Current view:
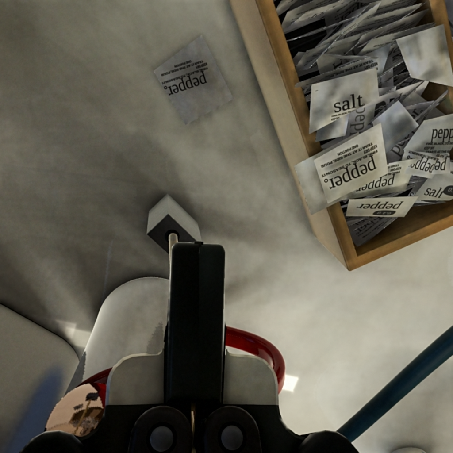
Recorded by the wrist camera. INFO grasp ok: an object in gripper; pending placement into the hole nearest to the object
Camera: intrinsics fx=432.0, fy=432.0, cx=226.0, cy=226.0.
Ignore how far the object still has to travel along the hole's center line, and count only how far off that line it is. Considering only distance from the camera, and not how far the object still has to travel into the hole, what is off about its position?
It is too close to the camera
